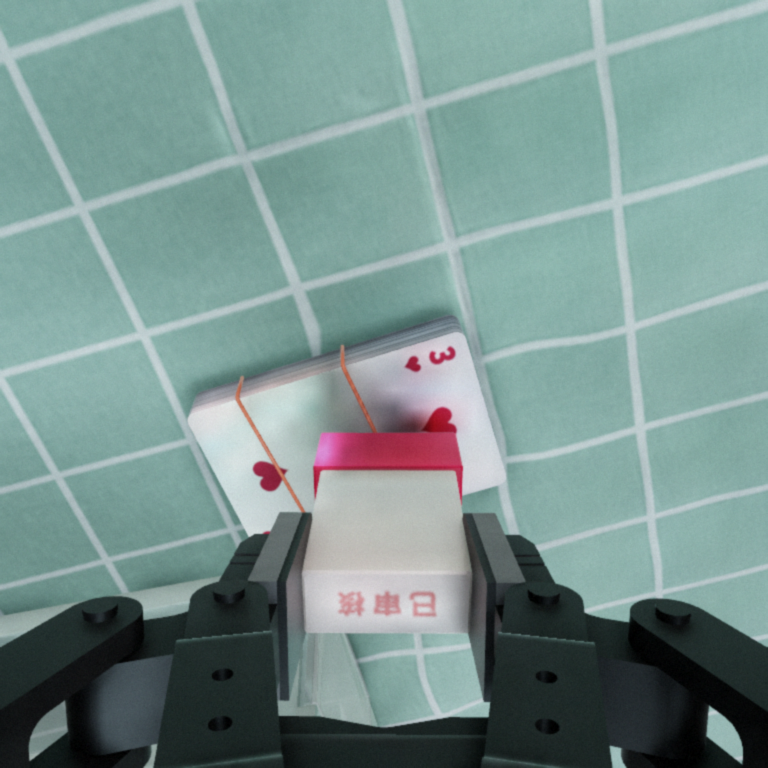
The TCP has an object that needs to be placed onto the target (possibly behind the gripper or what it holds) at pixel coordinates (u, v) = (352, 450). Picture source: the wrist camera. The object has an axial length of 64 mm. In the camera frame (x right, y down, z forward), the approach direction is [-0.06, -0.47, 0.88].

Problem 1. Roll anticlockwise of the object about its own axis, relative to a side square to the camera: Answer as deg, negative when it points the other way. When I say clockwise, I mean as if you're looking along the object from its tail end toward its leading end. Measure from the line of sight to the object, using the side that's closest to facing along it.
1

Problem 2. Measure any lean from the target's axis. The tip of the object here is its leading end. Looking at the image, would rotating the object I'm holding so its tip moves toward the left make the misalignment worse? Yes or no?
No

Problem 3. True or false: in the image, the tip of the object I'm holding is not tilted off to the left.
True

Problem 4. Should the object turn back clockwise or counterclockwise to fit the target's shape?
counterclockwise

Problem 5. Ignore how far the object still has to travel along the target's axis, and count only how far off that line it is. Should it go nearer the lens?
No

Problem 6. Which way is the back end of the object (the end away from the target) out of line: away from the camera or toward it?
Toward it

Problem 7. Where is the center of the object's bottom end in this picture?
(388, 460)

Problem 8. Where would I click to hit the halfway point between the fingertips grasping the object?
(387, 566)

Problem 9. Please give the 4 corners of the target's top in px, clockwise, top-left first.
(181, 413), (462, 325), (509, 484), (258, 557)

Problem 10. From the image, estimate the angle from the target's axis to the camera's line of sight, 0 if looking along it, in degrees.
33°

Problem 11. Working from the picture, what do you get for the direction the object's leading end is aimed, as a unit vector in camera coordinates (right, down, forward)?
[0.01, -0.34, 0.94]

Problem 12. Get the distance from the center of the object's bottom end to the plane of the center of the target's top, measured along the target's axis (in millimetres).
15 mm

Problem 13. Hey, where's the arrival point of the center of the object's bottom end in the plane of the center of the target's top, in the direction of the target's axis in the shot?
(385, 432)
